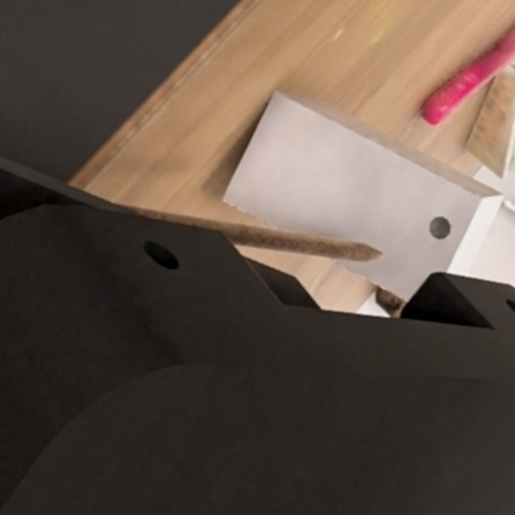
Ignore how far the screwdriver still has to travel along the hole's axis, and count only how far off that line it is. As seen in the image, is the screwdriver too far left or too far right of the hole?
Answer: Too far left
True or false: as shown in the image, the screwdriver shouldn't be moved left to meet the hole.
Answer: True
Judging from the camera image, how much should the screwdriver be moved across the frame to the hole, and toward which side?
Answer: 9.4 mm toward the right
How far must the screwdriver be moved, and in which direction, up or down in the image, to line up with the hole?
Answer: 5.2 mm up
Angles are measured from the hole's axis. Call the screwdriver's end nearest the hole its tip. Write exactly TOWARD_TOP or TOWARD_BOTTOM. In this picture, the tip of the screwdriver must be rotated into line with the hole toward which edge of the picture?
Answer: TOWARD_TOP
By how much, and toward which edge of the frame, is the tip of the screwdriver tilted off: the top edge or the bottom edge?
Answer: 8° toward the bottom edge
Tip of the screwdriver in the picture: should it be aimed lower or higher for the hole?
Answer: higher
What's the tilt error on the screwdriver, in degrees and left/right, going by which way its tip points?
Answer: 18° right
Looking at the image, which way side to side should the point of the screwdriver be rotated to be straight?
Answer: Left
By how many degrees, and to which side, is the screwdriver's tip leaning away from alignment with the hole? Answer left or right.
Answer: 18 degrees, right
